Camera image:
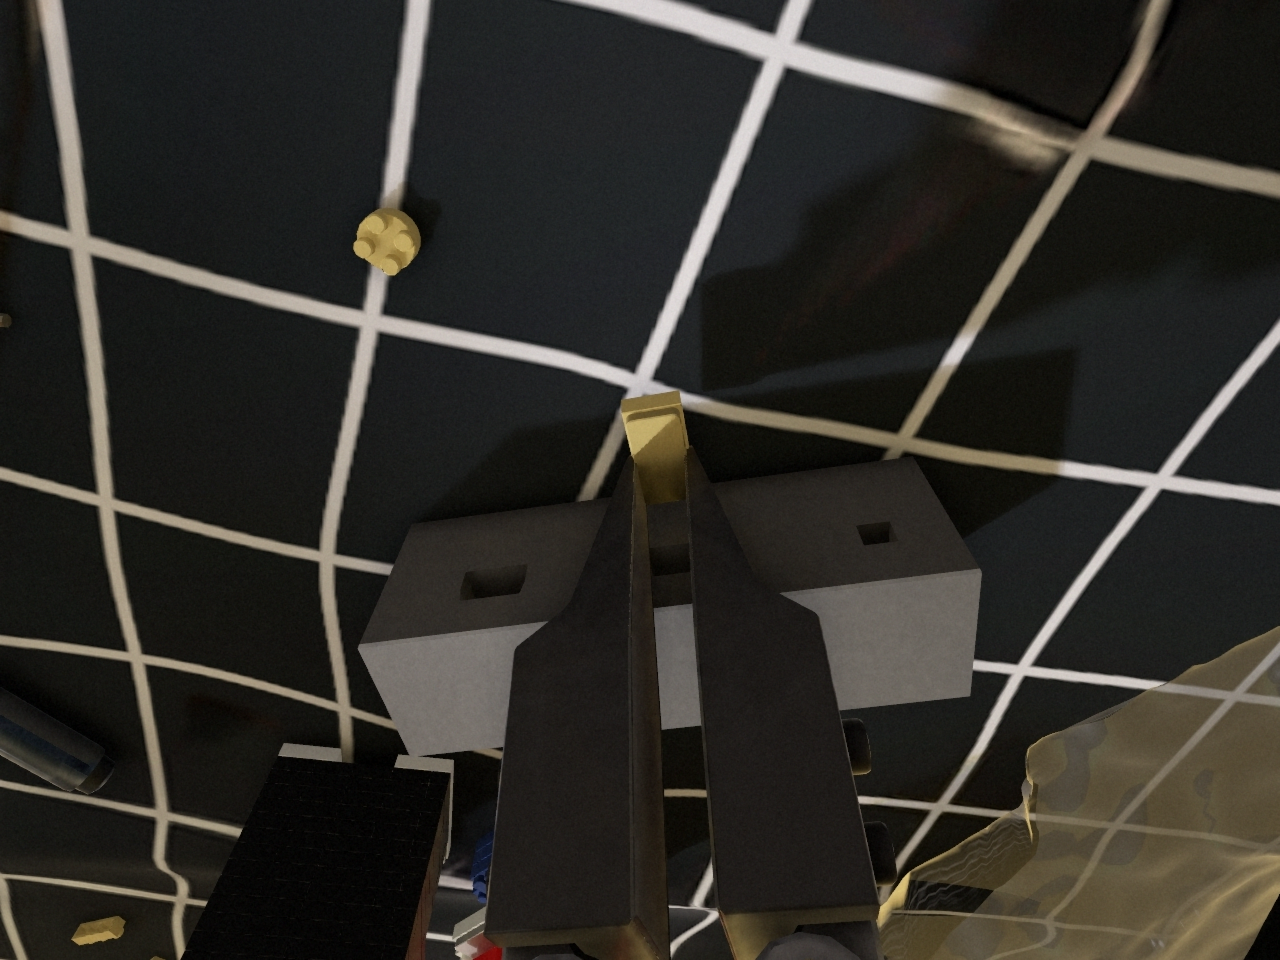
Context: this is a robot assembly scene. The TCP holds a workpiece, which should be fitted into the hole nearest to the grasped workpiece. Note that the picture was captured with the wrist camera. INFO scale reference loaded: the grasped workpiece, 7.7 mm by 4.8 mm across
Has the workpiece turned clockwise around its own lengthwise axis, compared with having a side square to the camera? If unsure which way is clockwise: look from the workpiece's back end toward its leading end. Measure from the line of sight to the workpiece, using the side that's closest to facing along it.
Yes
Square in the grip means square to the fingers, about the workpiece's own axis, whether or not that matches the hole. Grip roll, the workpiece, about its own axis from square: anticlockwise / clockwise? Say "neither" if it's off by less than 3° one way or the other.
neither
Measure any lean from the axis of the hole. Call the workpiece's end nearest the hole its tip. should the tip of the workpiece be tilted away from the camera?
no
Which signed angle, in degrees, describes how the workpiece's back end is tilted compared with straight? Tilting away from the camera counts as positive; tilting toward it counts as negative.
-9°
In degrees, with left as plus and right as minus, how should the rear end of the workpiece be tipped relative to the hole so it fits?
-2°
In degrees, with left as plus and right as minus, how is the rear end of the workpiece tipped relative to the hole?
+2°
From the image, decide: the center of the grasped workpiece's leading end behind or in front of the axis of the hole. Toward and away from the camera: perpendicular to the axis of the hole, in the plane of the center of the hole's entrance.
Behind
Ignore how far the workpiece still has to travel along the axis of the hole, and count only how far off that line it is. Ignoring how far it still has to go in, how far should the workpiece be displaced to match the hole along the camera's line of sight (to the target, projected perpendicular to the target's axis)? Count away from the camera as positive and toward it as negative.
-3.2 mm
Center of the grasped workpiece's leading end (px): (669, 493)
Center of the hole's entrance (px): (680, 558)
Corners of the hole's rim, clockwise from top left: (647, 548), (712, 539), (716, 568), (647, 577)
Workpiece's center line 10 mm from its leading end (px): (657, 438)
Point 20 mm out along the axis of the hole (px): (660, 438)
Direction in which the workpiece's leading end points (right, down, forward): [0.18, 0.74, 0.65]
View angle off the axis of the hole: 52°
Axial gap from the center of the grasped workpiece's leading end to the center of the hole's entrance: 9.3 mm
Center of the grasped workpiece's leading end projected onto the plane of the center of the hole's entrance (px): (677, 545)
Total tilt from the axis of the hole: 9°
